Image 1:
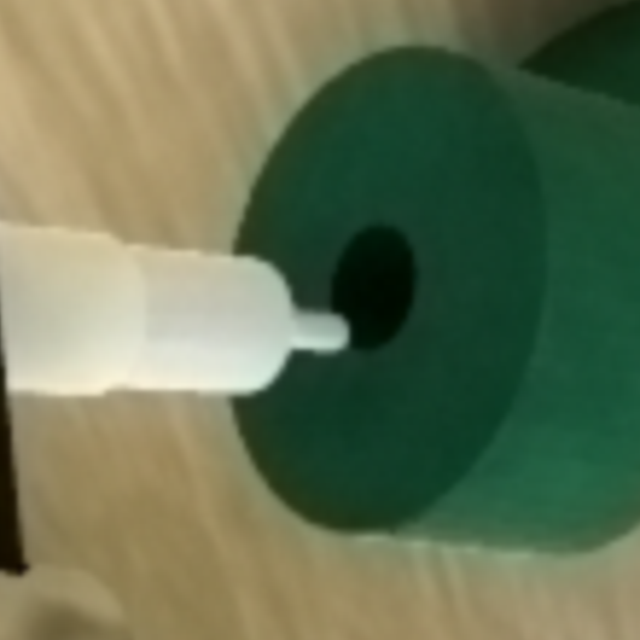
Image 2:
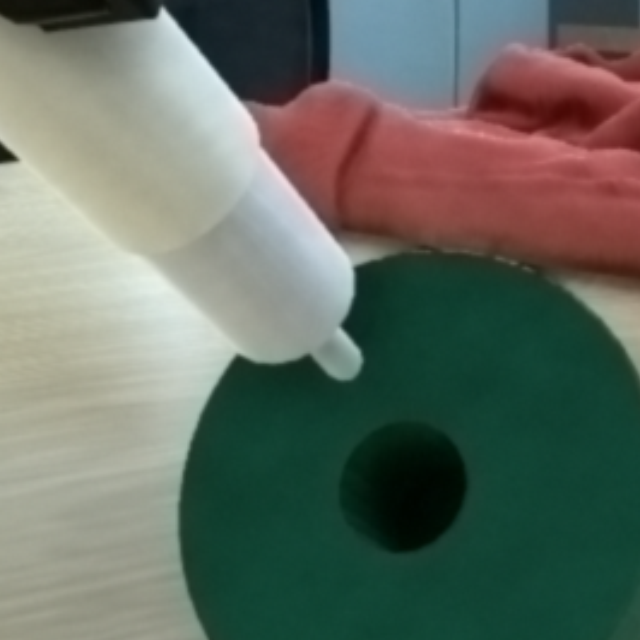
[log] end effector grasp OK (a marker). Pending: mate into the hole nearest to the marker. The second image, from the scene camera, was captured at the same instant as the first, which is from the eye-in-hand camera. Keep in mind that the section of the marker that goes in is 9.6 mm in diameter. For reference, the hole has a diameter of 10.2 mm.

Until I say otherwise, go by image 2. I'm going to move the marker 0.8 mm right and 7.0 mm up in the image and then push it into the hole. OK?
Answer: Not yet. That move goes the wrong way. Tilt the marker's tail end 8° down in the image, pivoting on its leading end. Move the marker 0.8 mm right and 7.0 mm down in the image. Then slide it straight in.
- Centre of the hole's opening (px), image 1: (372, 287)
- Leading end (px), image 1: (343, 333)
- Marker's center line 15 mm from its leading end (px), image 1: (201, 322)
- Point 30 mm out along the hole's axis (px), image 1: (66, 223)
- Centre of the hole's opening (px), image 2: (401, 486)
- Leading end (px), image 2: (350, 369)
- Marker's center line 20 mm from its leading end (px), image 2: (217, 219)
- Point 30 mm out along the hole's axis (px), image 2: (212, 347)
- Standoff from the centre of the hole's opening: 7.1 mm
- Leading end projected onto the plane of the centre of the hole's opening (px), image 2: (385, 400)
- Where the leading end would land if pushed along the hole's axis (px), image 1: (411, 345)
